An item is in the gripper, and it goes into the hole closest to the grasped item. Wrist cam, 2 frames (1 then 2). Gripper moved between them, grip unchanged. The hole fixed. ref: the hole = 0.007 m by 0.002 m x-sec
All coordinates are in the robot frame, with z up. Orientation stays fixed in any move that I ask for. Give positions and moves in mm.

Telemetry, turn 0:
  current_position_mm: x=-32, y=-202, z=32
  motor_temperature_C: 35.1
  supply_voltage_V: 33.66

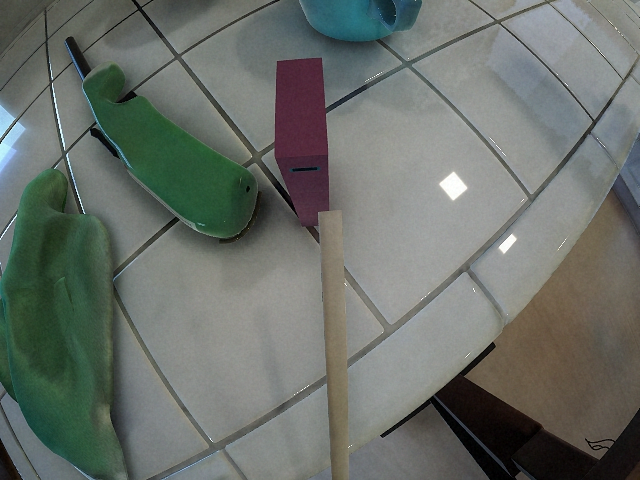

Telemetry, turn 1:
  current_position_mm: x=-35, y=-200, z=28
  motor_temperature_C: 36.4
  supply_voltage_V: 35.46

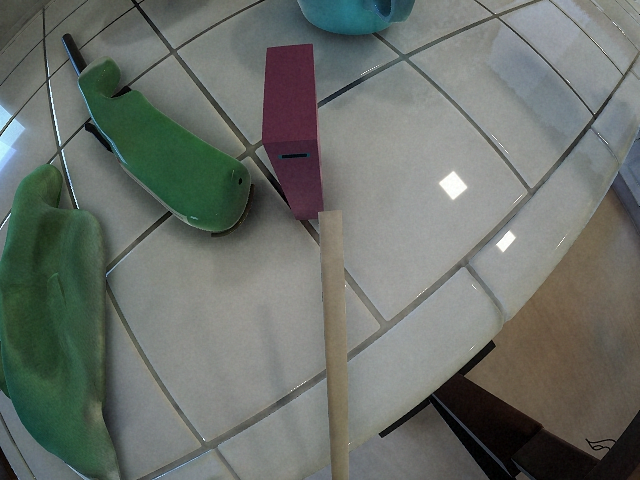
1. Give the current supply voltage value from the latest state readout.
35.46 V
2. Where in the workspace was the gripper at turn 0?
x=-32, y=-202, z=32
